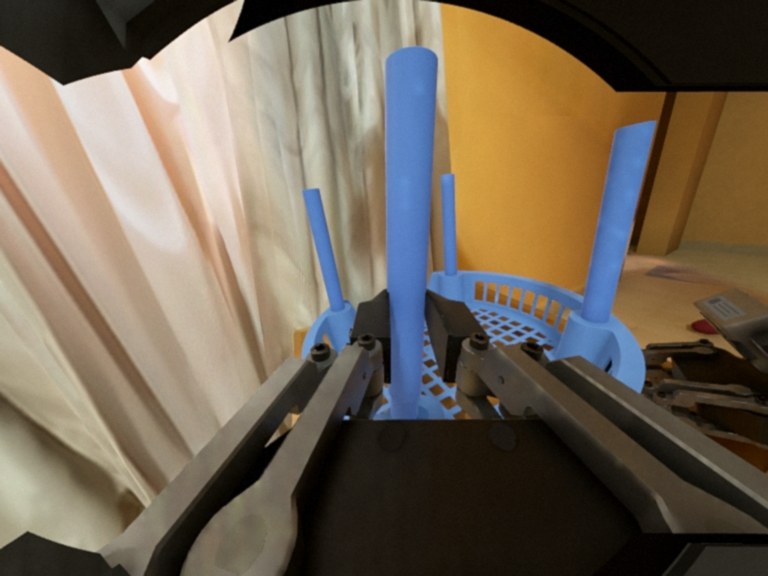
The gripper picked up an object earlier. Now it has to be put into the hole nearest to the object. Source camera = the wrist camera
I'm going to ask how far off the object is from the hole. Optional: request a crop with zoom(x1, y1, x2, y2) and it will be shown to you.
zoom(320, 310, 470, 460)
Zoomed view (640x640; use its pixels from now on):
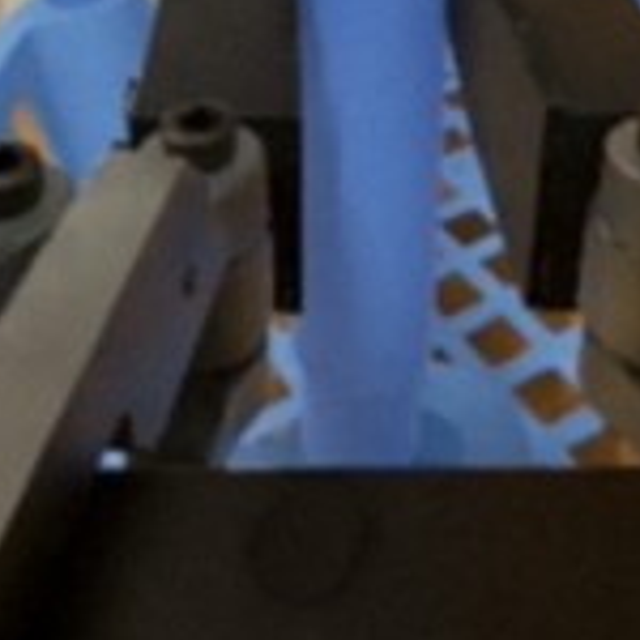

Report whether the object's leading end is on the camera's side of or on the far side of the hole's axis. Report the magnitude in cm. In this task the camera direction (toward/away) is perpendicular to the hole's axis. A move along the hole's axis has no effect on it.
0.07 cm to the far side

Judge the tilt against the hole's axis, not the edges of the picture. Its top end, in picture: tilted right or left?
right

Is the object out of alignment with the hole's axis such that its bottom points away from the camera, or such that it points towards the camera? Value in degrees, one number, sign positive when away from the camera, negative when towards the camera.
-1.1

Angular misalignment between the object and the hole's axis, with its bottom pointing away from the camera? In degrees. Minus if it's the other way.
-1.1
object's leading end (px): (358, 441)
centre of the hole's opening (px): (406, 455)
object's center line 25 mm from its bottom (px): (361, 313)
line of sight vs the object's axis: 41.6°
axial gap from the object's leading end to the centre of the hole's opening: 0.34 cm
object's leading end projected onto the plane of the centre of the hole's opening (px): (360, 457)
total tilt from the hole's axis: 7.1°
